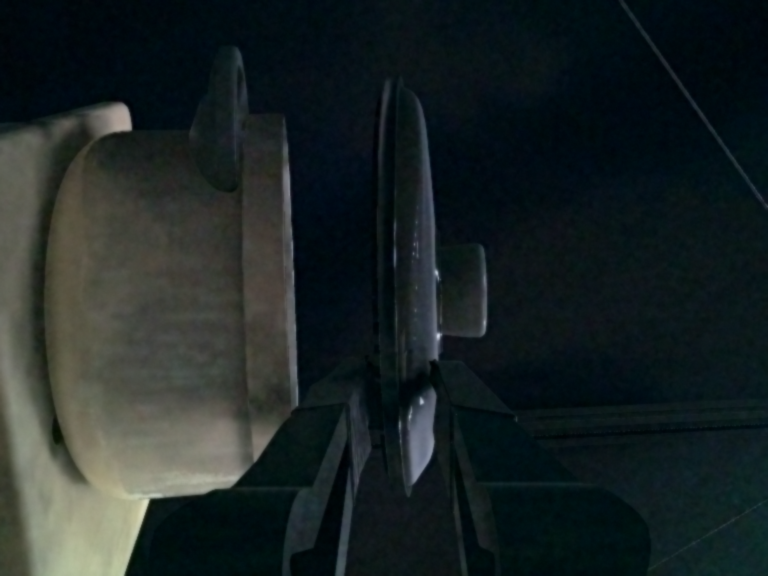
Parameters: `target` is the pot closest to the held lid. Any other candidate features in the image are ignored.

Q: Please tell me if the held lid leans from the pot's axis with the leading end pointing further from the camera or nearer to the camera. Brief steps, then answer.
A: If it were straight, the held lid would be seen about 96° from end-on
It's seen about 86° from end-on
Its tail end leans 96 - 86 = 10° nearer to the camera, so its leading end points further from the camera
=> further
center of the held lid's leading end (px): (388, 286)
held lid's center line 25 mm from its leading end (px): (473, 284)
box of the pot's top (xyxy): [282, 114, 299, 501]
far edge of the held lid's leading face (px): (398, 288)
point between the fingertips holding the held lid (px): (403, 370)
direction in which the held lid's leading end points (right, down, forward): [-1.00, 0.02, 0.07]
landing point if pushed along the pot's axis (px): (290, 290)
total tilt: 10°
